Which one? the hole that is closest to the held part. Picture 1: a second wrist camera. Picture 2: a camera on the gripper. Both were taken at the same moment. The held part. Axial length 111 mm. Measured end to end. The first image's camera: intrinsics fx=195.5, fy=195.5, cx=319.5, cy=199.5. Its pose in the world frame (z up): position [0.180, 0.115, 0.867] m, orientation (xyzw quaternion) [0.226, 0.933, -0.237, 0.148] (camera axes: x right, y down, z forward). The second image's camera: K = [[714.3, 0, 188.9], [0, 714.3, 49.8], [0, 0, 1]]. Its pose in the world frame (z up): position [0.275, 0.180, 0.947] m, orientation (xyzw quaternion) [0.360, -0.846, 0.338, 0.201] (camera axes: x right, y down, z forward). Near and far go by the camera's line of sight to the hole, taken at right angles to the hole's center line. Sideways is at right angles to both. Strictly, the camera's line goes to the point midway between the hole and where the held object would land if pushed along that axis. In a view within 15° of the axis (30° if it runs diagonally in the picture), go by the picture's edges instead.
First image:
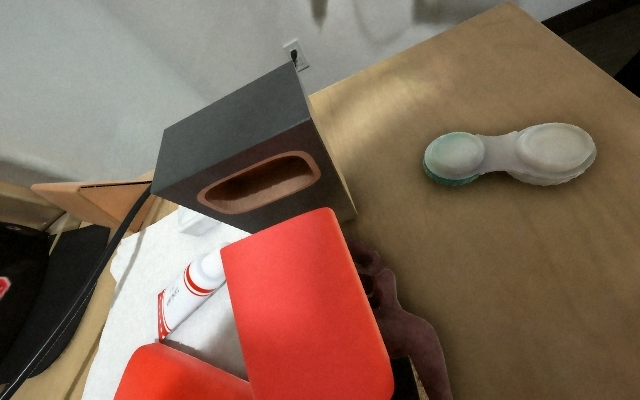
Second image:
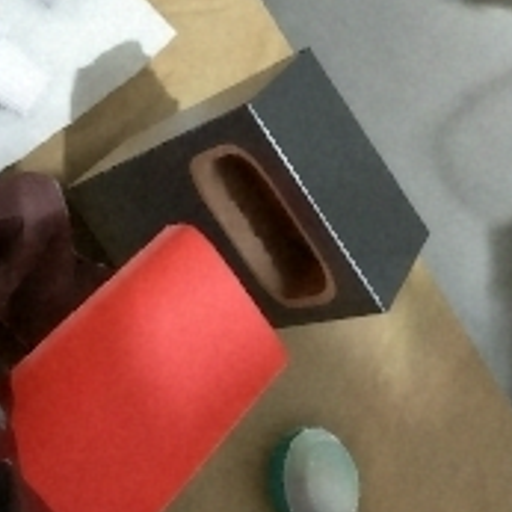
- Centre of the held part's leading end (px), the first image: (278,230)
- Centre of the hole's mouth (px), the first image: (261,187)
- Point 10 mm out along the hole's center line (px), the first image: (263,208)
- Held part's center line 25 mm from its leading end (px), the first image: (300,303)
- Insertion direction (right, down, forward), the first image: [-0.23, -0.84, 0.48]
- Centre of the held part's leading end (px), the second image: (226,292)
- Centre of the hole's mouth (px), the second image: (260,228)
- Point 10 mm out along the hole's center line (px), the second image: (241,252)
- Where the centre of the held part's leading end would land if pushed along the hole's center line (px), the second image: (266,242)
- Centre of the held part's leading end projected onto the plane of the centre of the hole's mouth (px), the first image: (271,184)

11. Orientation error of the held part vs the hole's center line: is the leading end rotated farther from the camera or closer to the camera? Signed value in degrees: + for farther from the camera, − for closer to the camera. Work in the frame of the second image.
-15

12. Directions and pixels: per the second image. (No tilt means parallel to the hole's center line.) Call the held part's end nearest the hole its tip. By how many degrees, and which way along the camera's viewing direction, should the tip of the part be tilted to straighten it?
15° away from the camera

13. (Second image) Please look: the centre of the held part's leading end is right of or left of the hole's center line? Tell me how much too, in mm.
3 mm right

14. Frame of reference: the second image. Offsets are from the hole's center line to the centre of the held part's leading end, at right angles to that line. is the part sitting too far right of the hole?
yes

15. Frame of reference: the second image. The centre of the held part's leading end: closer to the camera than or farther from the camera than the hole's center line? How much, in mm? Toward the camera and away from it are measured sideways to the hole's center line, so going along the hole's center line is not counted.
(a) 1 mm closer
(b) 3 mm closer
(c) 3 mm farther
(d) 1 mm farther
c

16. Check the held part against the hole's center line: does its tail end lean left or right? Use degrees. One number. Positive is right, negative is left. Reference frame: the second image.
-5
